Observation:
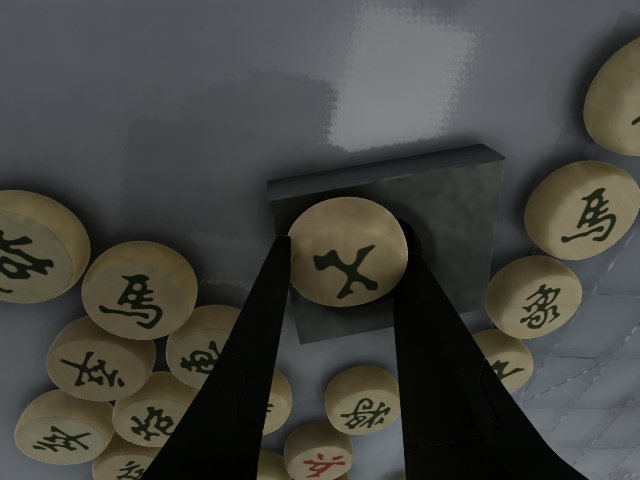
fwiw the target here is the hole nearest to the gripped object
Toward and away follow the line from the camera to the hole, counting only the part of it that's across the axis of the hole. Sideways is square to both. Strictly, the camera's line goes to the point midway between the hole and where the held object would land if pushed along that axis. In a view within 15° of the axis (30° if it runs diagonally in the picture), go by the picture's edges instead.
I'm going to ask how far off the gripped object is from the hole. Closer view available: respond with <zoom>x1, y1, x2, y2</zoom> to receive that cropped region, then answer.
<zoom>170, 80, 460, 370</zoom>
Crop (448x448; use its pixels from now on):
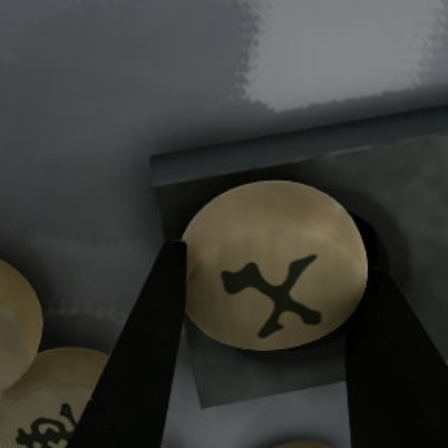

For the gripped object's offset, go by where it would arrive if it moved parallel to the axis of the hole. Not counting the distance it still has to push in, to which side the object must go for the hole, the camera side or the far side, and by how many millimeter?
To the far side, 15.7 mm.

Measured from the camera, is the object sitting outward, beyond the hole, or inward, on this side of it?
Inward

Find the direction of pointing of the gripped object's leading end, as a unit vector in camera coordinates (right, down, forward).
[-0.07, -0.68, 0.73]

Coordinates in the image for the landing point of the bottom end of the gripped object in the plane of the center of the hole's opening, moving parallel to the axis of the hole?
[263, 236]

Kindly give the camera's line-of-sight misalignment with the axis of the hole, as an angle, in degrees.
37 deg

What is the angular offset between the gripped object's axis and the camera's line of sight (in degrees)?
44 deg

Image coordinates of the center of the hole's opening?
[305, 283]

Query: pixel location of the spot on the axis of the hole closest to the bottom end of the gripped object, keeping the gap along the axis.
[310, 295]

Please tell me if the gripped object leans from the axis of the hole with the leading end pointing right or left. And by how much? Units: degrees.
right, 8 deg

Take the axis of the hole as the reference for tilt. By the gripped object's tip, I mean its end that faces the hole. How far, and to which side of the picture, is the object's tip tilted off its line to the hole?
8° to the right

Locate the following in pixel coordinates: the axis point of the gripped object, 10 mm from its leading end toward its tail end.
[272, 283]

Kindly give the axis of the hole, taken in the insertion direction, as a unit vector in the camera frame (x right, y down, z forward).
[-0.13, -0.51, 0.85]

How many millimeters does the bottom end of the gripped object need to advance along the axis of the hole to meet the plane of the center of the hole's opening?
4.5 mm

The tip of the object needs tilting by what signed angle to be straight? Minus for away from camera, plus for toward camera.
-10°

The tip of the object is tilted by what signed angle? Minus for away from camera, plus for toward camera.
+10°

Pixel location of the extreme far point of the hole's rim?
[329, 343]

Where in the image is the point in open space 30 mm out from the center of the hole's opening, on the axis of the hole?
[346, 377]

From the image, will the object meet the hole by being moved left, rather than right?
No

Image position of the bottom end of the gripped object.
[267, 247]
